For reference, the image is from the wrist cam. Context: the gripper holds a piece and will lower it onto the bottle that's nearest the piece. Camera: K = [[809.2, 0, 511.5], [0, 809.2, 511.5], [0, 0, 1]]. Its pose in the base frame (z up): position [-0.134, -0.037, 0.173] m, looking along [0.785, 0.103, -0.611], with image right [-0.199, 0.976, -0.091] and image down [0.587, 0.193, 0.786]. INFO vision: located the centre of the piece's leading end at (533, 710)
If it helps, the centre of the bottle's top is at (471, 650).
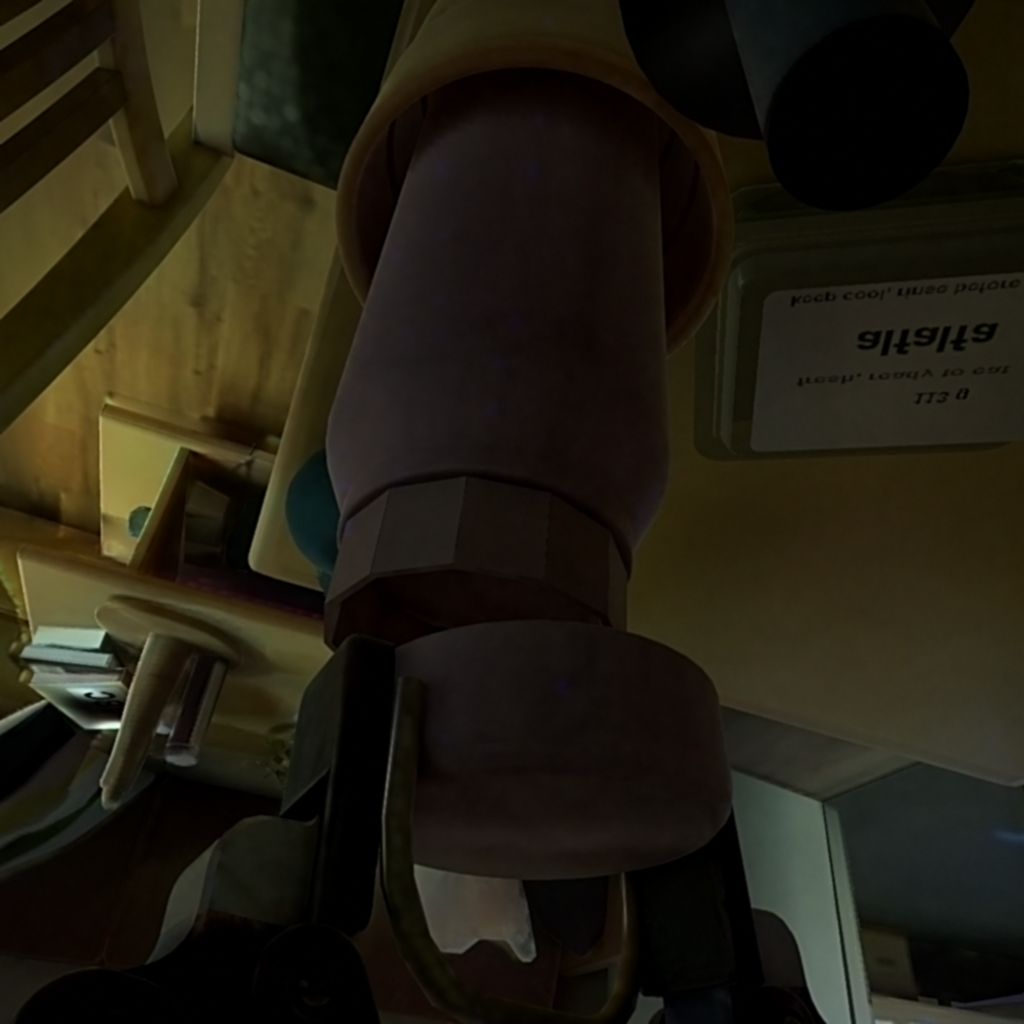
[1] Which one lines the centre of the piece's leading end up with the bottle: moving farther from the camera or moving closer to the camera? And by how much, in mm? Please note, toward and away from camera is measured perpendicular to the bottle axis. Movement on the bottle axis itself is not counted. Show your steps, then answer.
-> Leading end at (533, 710), bottle at (471, 650)
Gap along the axis ≈ 10.6 mm
Pushed straight on, it lands at (538, 653)
Its miss has a component of 3.6 px closer to the camera
Scale that way ≈ 2.73 px/mm
Offset = 3.6 / 2.73 = 1.3 mm
Answer: 1.3 mm farther

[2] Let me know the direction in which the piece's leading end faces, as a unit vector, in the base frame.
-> [0.02, -0.08, -1.00]

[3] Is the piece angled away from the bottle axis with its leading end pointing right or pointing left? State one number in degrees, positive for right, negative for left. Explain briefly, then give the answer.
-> Leading end at (533, 710)
30 mm back along its center line: (534, 908)
If it were straight, that would be at (518, 908)
The difference has a component of 16.6 px right
At about 7.04 px/mm, that's 16.6 / 7.04 = 2.4 mm
Its tail end leans asin(2.4 / 30) = 5° that way, so its leading end points left
Answer: -5

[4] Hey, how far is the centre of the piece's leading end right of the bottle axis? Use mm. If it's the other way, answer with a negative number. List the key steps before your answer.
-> Leading end at (533, 710), bottle at (471, 650)
Gap along the axis ≈ 10.6 mm
Pushed straight on, it lands at (538, 653)
Its miss has a component of 66.5 px right
Scale that way ≈ 5.76 px/mm
Offset = 66.5 / 5.76 = 11.5 mm
Answer: 11.5

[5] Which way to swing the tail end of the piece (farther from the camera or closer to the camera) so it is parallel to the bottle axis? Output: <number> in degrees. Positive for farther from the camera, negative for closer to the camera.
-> 1

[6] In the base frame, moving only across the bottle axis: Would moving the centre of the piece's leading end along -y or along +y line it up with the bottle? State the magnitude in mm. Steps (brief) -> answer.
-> Move right ≈ -11.5 mm, along [-0.14, 0.99, 0.00]
Move farther from the camera ≈ 1.3 mm, along [0.99, 0.14, 0.00]
y: -11.5 × 0.99 + 1.3 × 0.14 = -11.2 mm
Answer: 11.2 mm -y

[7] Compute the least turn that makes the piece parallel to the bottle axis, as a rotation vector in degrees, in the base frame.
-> [4, 1, 0]

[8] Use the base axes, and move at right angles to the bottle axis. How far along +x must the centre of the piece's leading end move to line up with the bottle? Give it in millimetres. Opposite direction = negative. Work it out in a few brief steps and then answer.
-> Move right ≈ -11.5 mm, along [-0.14, 0.99, 0.00]
Move farther from the camera ≈ 1.3 mm, along [0.99, 0.14, 0.00]
x: -11.5 × -0.14 + 1.3 × 0.99 = 2.9 mm
Answer: 2.9
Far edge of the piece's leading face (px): (521, 776)
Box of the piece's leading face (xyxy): [351, 617, 717, 776]
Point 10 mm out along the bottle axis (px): (464, 703)
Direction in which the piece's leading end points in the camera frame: [0.01, -0.78, 0.62]
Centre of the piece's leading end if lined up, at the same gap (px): (464, 706)
